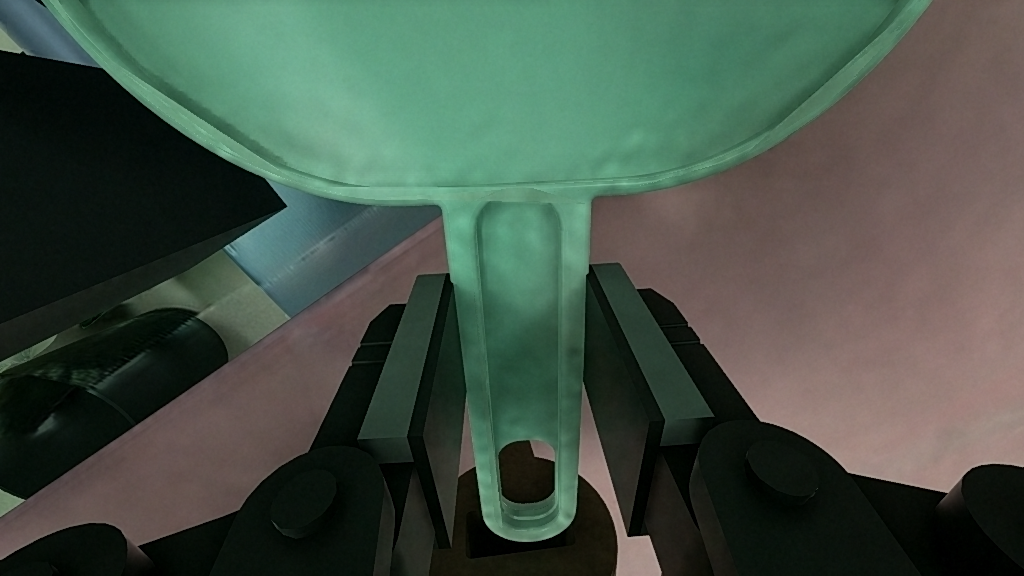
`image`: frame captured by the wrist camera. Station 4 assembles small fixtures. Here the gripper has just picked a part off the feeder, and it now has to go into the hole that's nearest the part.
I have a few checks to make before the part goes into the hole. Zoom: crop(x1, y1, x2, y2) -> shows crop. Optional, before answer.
crop(220, 36, 760, 576)
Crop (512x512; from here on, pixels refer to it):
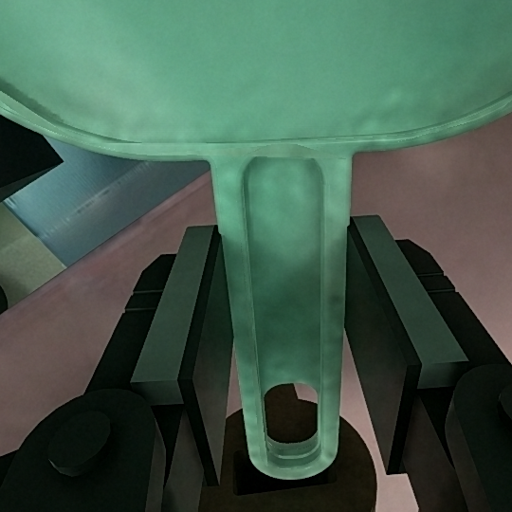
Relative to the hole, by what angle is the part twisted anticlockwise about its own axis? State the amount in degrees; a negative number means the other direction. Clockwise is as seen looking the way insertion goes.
-4
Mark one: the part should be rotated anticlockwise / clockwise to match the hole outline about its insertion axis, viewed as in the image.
anticlockwise
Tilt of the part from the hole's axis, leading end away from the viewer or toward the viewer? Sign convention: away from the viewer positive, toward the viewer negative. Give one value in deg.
1
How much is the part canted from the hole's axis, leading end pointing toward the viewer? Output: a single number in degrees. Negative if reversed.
-1
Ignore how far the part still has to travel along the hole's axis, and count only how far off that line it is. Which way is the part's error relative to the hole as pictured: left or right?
Right
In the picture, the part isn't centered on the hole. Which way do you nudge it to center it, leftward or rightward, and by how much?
Leftward, 3 mm
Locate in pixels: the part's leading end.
(293, 466)
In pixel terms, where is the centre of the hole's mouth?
(283, 466)
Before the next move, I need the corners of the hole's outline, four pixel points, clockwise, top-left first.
(232, 451), (327, 439), (338, 482), (232, 496)
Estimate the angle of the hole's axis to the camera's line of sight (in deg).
37
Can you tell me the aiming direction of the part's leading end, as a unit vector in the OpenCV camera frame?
[0.05, 0.92, 0.39]
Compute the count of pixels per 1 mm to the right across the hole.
3.8
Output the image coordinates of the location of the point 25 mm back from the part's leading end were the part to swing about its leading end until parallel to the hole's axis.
(291, 390)
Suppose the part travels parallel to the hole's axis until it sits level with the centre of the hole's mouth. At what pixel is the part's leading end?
(293, 473)
